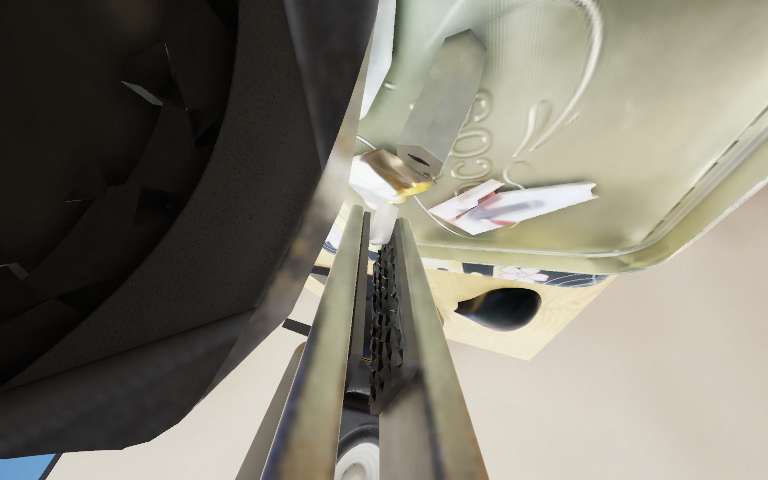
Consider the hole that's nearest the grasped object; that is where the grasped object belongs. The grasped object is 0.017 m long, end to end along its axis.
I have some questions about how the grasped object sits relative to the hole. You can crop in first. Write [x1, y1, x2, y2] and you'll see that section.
[330, 100, 490, 260]
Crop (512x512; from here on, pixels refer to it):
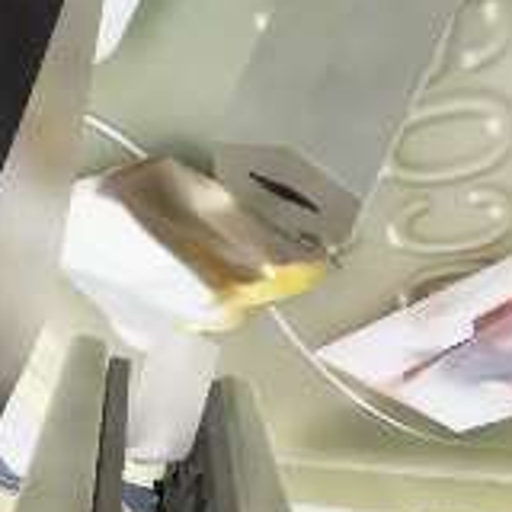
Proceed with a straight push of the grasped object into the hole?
Not yet. Tilt the grasped object's back end 7° left and 29° away from the camera, pivoting on its leading end. Shift the grasped object 2.4 mm right and 3.2 mm toward the camera. Then slide it straight in.
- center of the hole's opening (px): (283, 192)
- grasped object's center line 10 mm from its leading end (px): (166, 407)
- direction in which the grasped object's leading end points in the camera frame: [0.25, -0.82, 0.51]
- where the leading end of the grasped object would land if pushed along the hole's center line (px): (257, 193)
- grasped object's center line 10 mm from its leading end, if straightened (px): (149, 417)
